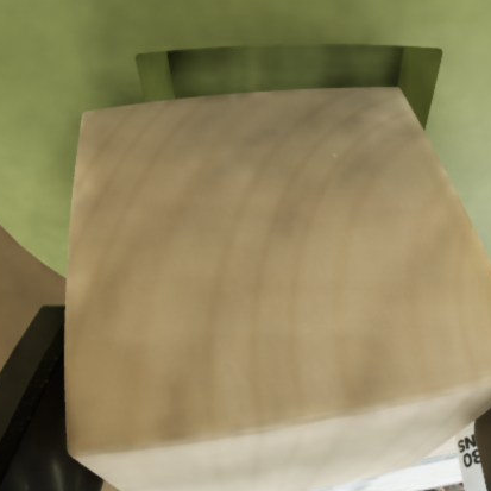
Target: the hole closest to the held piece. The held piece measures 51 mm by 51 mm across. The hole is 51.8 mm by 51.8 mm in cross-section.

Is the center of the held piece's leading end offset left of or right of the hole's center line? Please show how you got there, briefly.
Leading end at (244, 199), hole at (289, 159)
Gap along the axis ≈ 8.0 mm
Pushed straight in, it lands at (245, 170)
Its miss has a component of 45.1 px left
Scale that way ≈ 5.04 px/mm
Offset = 45.1 / 5.04 = 8.9 mm
Answer: left

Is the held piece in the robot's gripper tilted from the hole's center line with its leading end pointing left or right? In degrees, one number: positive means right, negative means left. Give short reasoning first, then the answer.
Leading end at (244, 199)
50 mm back along its center line: (299, 463)
If it were straight, that would be at (243, 467)
The difference has a component of 56.4 px right
At about 7.08 px/mm, that's 56.4 / 7.08 = 8.0 mm
Its back end leans asin(8.0 / 50) = 9° that way, so its leading end points left
Answer: -9

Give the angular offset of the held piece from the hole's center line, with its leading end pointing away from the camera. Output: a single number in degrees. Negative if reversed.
-2

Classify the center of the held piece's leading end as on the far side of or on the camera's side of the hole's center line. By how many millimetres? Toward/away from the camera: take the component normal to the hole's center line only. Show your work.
Leading end at (244, 199), hole at (289, 159)
Gap along the axis ≈ 8.0 mm
Pushed straight in, it lands at (245, 170)
Its miss has a component of 10.6 px away from the camera
Scale that way ≈ 3.67 px/mm
Offset = 10.6 / 3.67 = 2.9 mm
Answer: far side, 2.9 mm

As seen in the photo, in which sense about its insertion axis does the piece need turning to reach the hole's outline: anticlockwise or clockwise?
anticlockwise

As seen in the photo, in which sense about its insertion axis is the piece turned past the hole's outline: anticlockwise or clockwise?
clockwise

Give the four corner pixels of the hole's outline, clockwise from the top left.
(134, 54), (443, 48), (397, 238), (181, 245)

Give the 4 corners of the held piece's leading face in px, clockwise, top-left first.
(81, 109), (400, 84), (349, 259), (134, 287)

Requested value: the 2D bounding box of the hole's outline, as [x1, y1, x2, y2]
[134, 48, 443, 245]

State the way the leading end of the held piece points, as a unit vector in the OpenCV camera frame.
[-0.22, -0.84, 0.50]

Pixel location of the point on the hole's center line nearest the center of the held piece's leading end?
(291, 187)
